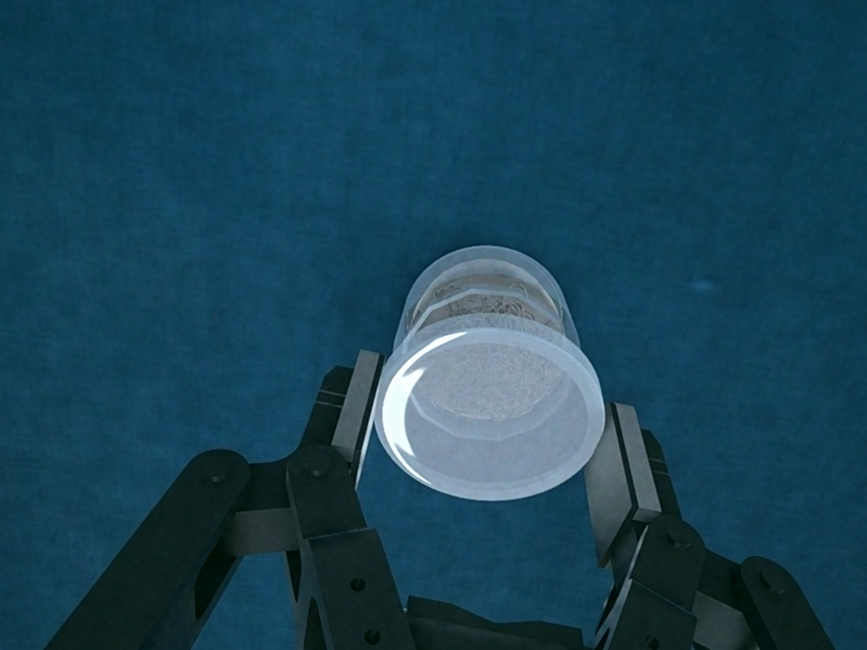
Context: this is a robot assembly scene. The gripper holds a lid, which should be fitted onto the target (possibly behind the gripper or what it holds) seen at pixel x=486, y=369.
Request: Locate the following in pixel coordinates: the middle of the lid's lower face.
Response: (487, 406)
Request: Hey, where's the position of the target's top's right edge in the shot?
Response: (574, 366)
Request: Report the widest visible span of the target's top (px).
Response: 173
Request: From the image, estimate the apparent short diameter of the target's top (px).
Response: 151
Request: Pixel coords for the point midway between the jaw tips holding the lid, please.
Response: (488, 408)
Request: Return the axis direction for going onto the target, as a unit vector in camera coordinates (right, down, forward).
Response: [0.06, -0.42, 0.91]
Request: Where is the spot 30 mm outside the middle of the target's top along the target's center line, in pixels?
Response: (487, 423)
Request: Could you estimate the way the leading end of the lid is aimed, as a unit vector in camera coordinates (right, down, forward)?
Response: [0.08, -0.56, 0.82]
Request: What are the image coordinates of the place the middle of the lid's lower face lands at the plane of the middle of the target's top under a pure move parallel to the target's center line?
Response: (486, 361)
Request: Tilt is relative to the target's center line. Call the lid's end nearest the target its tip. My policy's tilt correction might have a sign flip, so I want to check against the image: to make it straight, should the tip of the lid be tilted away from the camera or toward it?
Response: The tip should be tilted away from the camera.
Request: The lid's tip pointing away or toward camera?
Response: toward
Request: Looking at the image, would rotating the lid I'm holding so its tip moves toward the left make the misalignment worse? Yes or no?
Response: No
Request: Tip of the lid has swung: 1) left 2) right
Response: 2
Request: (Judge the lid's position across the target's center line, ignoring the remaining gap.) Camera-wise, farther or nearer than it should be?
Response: Nearer
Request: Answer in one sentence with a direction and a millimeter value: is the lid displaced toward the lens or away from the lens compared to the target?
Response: It is displaced 2.6 mm toward the lens.
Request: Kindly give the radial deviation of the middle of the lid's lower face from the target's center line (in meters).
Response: 0.0026
